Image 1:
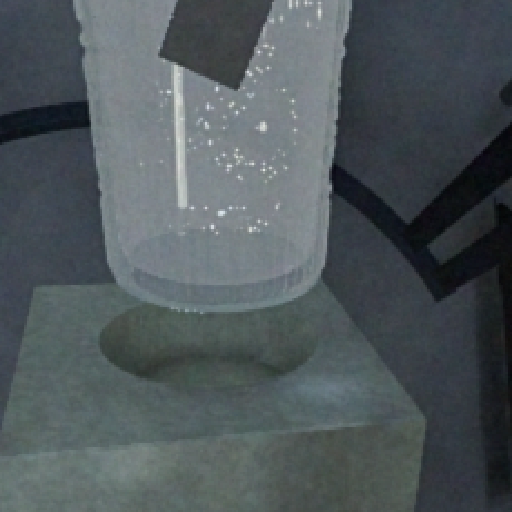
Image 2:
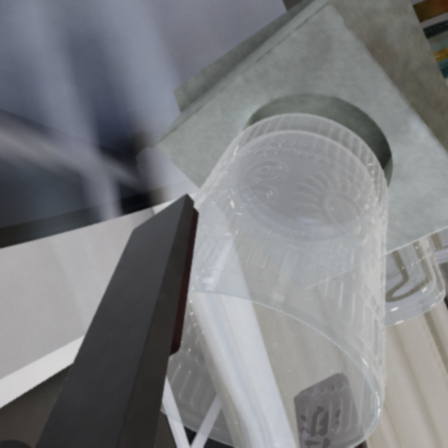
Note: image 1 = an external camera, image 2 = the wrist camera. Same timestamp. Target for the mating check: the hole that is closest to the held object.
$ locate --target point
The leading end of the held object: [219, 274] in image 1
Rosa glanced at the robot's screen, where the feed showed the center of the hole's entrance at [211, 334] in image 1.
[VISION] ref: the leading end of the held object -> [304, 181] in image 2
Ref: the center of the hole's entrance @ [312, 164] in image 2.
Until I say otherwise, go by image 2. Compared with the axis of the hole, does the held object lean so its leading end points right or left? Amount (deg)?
0 degrees

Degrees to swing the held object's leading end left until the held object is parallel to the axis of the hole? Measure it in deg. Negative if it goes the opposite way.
0

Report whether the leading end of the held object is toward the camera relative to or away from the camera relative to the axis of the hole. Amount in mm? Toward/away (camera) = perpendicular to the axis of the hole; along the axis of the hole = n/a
toward, 4.6 mm

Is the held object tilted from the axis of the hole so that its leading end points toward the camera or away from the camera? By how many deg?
toward, 1 degree
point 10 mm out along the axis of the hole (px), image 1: [211, 308]
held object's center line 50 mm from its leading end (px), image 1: [217, 124]
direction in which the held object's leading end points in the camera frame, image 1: [-0.06, 0.92, 0.39]
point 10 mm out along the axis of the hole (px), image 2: [308, 176]
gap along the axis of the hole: 20.9 mm
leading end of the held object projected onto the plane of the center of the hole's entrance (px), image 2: [312, 155]
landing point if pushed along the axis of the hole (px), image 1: [218, 330]

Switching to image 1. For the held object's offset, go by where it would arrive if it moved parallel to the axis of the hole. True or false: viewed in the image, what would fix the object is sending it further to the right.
False

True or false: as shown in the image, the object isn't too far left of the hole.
True

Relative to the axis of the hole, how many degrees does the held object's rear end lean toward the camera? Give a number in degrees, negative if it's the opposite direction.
1
